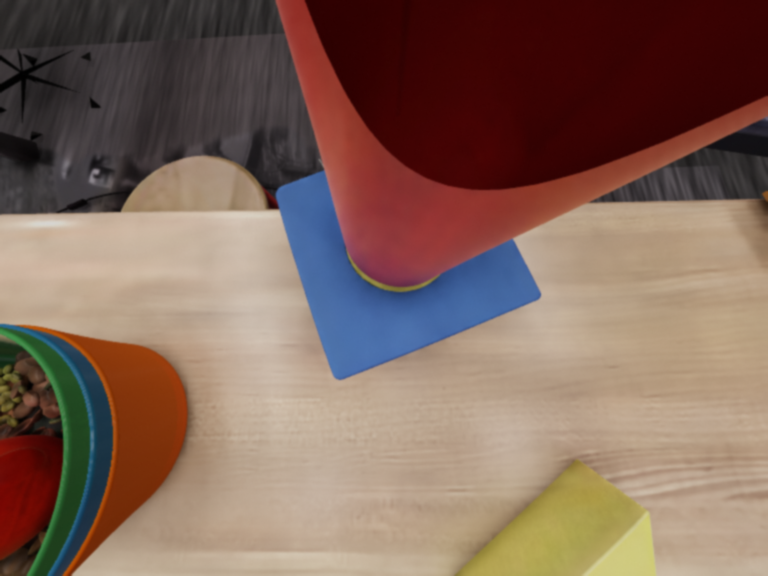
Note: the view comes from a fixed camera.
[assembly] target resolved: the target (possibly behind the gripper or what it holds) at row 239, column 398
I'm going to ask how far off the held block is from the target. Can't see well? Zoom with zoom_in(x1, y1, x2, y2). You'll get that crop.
zoom_in(180, 0, 590, 410)
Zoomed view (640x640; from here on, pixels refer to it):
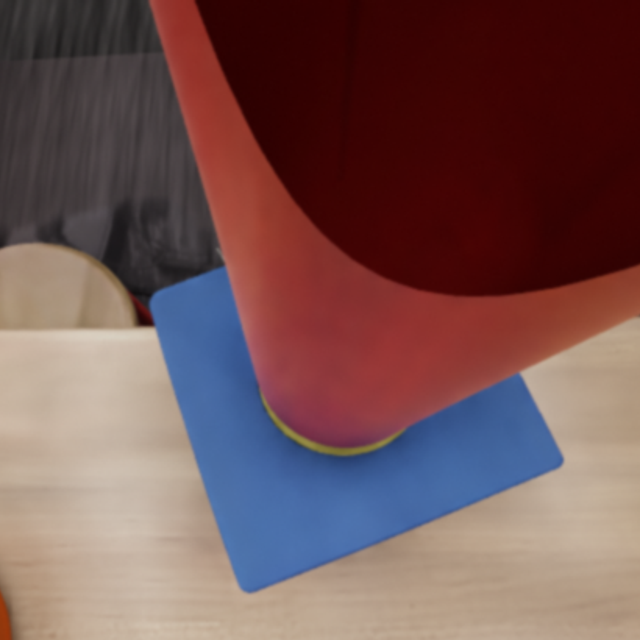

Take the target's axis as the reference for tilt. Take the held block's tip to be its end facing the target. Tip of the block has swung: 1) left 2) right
1

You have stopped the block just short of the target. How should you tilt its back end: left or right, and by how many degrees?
Left, 6°

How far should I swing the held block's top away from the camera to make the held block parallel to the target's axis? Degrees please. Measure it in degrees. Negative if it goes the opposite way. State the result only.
3

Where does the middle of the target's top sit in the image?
(340, 374)

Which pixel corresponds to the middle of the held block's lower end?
(342, 363)

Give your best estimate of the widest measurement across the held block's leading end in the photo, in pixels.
175 px

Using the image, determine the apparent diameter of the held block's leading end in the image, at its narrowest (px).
163 px

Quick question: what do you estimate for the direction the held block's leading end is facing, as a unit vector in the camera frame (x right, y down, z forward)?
[-0.08, 0.14, 0.99]

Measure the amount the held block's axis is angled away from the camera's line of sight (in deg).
23°

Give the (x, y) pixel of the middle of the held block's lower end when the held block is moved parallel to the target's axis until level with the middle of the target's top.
(341, 373)

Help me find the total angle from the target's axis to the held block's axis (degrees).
7°

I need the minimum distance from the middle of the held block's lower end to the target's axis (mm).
0 mm
